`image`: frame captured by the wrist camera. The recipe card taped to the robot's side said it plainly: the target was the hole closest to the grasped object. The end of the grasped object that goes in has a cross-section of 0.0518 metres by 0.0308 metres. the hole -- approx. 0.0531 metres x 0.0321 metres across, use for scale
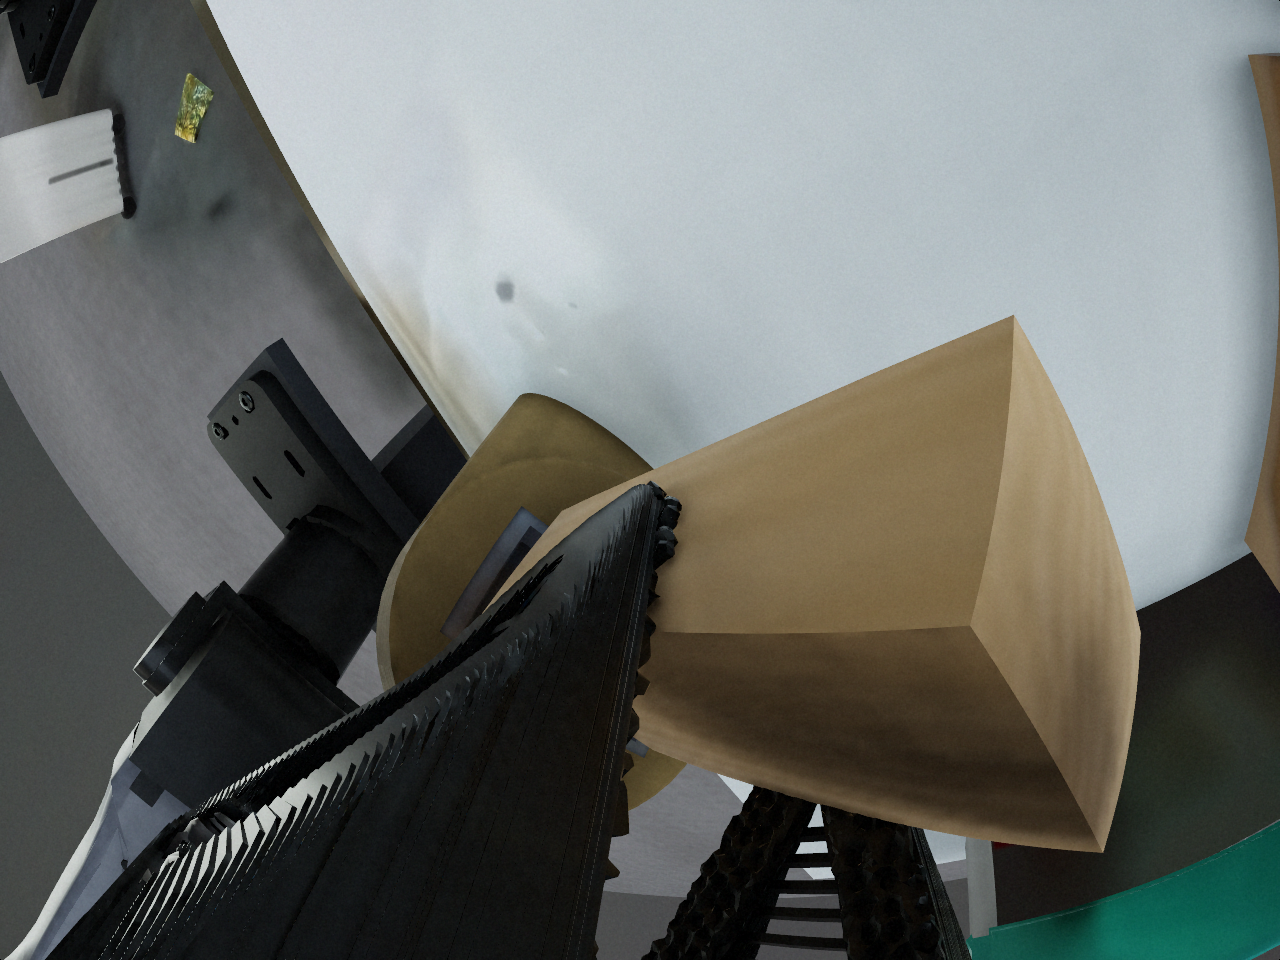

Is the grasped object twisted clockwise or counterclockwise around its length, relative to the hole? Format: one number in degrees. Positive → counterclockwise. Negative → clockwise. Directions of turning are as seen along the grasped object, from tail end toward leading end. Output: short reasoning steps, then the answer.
Across its leading end, its midline runs from [569, 692] to [642, 583]
Matched to the hole, that would run from [573, 695] to [638, 580]
So it's rolled about 4° clockwise
Answer: -4
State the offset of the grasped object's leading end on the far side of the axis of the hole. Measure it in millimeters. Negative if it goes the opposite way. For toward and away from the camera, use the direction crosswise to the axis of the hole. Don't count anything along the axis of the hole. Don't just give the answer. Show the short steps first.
Leading end at [607, 636], hole at [583, 638]
Gap along the axis ≈ 14.6 mm
Pushed straight in, it lands at [576, 640]
Its miss has a component of 6.4 px closer to the camera
Scale that way ≈ 3.61 px/mm
Offset = 6.4 / 3.61 = 1.8 mm
Answer: -1.8
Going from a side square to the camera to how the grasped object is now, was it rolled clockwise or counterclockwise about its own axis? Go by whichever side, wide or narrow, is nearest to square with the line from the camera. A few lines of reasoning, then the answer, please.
Across its leading end, its midline runs from [569, 692] to [642, 583]
Square to the camera, that would run from [602, 703] to [612, 569]
So it's rolled about 32° clockwise
Answer: Clockwise
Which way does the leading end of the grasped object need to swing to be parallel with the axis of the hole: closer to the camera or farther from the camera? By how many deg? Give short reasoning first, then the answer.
If it were straight, the grasped object would be seen about 31° from end-on
It's seen about 27° from end-on
Its tail end leans 31 - 27 = 4° closer to the camera, so its leading end points farther from the camera
Answer: 4° closer
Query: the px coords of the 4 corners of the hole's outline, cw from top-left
[529, 523], [683, 638], [635, 743], [460, 633]
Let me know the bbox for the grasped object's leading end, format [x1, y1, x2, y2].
[475, 510, 714, 750]
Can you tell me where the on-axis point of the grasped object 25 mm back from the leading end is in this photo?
[669, 640]
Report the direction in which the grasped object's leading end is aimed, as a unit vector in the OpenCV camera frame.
[-0.50, 0.21, 0.84]
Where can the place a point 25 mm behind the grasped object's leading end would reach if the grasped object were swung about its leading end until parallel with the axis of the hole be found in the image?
[675, 628]
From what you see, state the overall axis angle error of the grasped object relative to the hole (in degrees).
7
